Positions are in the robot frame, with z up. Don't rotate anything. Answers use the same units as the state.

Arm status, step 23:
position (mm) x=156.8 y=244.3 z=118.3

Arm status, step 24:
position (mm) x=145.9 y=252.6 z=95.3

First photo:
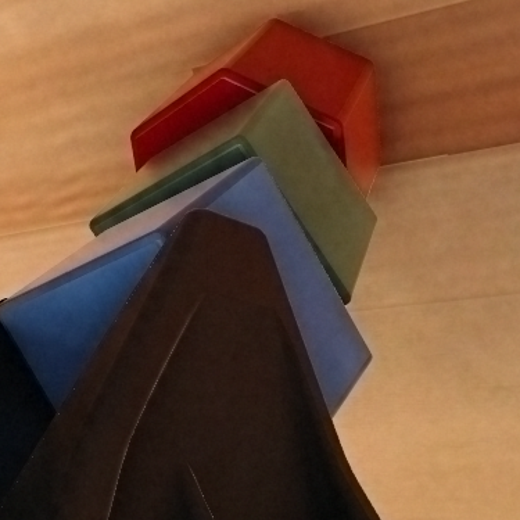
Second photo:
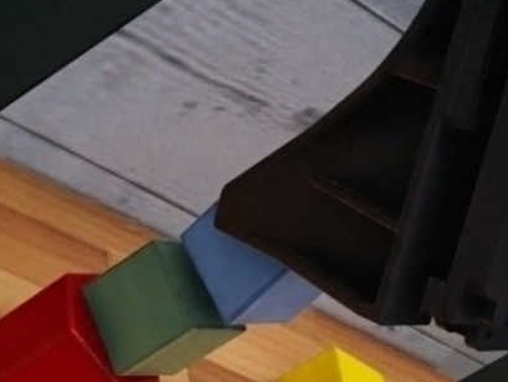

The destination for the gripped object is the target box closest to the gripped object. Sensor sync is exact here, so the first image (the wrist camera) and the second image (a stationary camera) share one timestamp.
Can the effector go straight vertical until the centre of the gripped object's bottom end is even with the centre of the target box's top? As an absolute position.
x=145.9 y=252.6 z=87.8
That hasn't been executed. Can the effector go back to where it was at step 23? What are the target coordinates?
x=156.8 y=244.3 z=118.3
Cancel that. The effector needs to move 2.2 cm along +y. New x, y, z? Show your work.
Now at x=145.9 y=252.6 z=95.3
Move by x=0.0 y=22.0 z=0.0
x: 145.9 + 0.0 = 145.9
y: 252.6 + 22.0 = 274.6
z: 95.3 + 0.0 = 95.3
Final answer: x=145.9 y=274.6 z=95.3
